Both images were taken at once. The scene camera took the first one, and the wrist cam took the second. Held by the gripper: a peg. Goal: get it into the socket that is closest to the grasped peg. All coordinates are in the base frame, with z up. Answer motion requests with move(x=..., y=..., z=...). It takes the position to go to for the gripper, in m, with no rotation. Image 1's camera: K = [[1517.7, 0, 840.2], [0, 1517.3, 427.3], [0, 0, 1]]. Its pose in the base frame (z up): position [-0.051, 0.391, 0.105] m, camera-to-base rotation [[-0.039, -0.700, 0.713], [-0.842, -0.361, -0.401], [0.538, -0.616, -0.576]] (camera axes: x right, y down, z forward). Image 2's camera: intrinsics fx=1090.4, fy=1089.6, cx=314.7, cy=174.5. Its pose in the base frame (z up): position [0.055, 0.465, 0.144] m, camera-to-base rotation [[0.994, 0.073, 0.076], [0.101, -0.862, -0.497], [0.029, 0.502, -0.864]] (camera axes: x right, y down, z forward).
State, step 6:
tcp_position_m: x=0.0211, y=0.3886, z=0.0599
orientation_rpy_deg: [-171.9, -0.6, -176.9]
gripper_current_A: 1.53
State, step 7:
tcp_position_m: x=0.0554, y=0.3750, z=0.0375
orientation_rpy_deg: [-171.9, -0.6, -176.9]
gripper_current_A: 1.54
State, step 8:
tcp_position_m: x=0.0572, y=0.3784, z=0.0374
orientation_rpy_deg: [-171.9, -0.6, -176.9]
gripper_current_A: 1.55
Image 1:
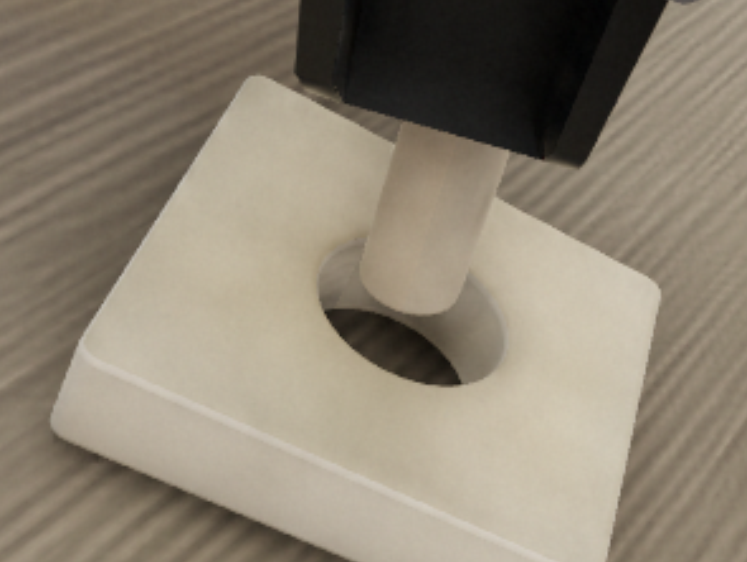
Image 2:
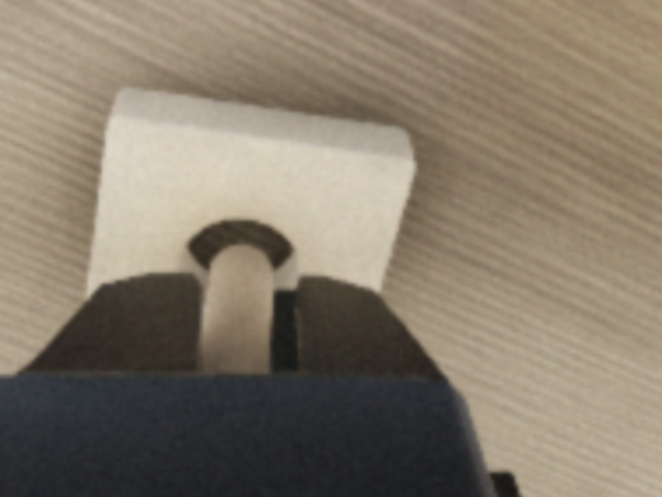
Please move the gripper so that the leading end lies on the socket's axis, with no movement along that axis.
move(x=0.0569, y=0.3768, z=0.0374)

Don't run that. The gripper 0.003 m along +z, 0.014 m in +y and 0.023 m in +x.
move(x=0.0802, y=0.3924, z=0.0404)
